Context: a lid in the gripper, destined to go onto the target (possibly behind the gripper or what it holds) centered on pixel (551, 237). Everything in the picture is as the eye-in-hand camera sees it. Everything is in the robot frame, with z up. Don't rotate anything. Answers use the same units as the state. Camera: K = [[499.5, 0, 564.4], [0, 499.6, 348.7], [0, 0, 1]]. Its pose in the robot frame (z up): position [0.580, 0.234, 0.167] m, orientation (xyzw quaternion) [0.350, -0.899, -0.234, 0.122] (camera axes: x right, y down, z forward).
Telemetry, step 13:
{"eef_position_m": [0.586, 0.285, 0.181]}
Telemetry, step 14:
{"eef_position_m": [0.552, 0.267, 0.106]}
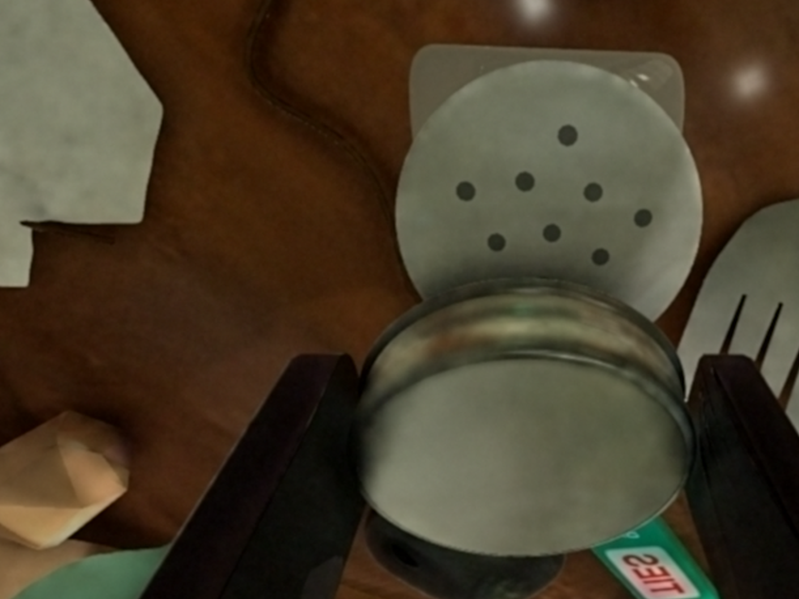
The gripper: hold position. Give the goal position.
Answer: [0.552, 0.267, 0.106]
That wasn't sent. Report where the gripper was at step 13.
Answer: [0.586, 0.285, 0.181]
